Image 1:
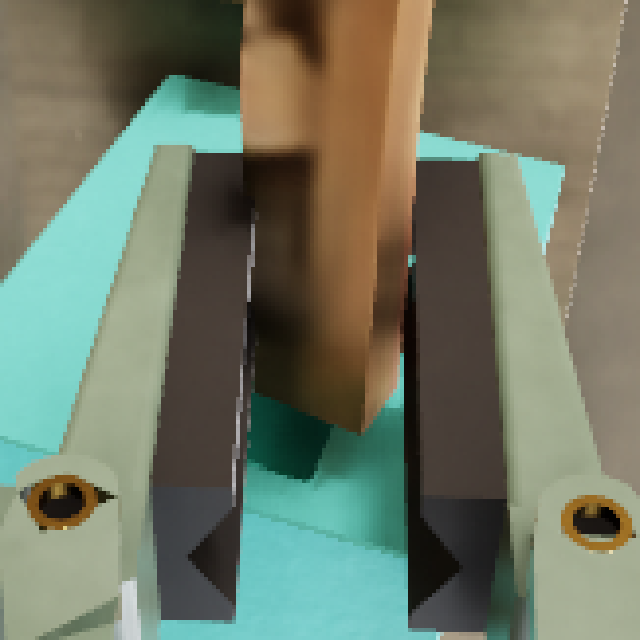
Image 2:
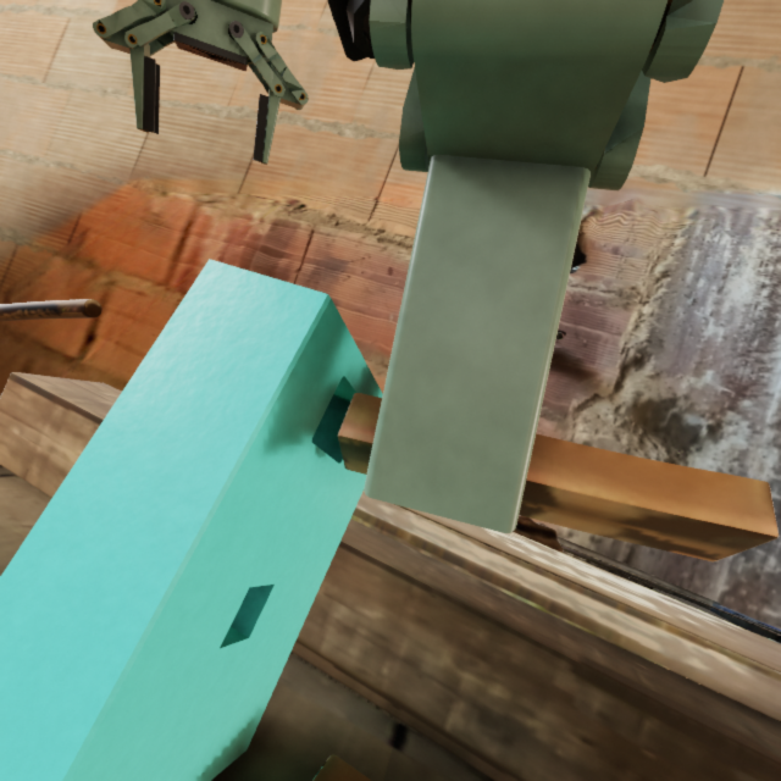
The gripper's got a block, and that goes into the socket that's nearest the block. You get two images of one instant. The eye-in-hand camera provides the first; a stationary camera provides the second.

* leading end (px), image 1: (325, 391)
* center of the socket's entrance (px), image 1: (244, 419)
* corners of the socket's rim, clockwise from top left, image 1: (183, 361), (342, 405), (309, 483), (141, 435)
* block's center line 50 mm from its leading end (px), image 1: (338, 61)
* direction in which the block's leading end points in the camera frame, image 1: [0.00, 0.75, 0.67]
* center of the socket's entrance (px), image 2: (341, 423)
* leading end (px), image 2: (347, 431)
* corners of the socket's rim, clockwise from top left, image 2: (343, 374), (367, 407), (340, 464), (309, 442)
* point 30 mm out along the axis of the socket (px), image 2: (464, 472)
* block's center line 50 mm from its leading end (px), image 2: (604, 493)
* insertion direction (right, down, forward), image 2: [-0.90, -0.32, 0.30]
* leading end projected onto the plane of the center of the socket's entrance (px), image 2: (323, 422)
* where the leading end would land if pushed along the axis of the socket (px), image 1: (320, 425)
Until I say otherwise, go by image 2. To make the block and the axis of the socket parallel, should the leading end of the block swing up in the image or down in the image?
up
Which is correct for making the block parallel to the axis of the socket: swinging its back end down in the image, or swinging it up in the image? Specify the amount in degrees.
down, 8 degrees
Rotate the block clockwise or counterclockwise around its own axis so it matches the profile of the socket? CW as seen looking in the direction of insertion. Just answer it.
counterclockwise
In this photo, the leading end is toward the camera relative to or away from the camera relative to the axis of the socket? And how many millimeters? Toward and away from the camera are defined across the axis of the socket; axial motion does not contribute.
toward, 9.7 mm
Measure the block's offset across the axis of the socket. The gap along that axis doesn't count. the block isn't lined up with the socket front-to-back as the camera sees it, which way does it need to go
back, away from the camera
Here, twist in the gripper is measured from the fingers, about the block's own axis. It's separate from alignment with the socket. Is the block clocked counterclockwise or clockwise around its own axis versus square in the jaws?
clockwise
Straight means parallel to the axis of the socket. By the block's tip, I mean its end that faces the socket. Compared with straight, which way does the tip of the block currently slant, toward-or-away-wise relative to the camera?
Toward the camera
